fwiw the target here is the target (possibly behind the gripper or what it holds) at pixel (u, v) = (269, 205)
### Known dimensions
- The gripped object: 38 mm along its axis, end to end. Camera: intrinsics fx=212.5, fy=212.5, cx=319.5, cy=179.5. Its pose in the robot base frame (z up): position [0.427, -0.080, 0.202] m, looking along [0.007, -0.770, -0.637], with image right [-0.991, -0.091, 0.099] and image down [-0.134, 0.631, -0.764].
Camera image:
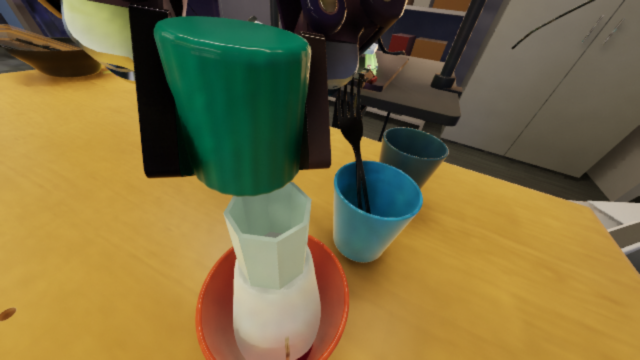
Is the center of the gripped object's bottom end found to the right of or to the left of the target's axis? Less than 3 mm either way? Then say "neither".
left
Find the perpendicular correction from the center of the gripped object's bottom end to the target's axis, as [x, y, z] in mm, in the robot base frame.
[-9.1, 9.9, 0.0]
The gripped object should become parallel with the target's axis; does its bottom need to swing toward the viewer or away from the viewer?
toward
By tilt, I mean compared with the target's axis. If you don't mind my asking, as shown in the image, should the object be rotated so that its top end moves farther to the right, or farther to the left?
Its top end should move 2° farther to the left.
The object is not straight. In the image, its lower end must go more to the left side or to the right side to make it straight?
right
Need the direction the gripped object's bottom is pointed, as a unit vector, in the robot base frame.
[0.06, -0.03, -1.00]
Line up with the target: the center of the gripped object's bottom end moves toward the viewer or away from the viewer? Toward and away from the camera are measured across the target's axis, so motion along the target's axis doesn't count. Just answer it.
toward
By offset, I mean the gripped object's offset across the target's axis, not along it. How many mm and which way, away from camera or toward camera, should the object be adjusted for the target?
12.5 mm toward the camera.
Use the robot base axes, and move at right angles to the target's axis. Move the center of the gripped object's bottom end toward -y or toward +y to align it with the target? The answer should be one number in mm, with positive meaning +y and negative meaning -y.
9.9
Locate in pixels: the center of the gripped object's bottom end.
[250, 162]
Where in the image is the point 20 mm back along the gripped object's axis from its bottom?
[245, 107]
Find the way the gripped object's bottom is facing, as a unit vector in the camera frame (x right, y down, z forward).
[-0.15, 0.73, 0.66]
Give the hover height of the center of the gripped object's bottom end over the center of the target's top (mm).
9.5
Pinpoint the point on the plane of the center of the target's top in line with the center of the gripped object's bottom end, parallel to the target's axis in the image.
[253, 183]
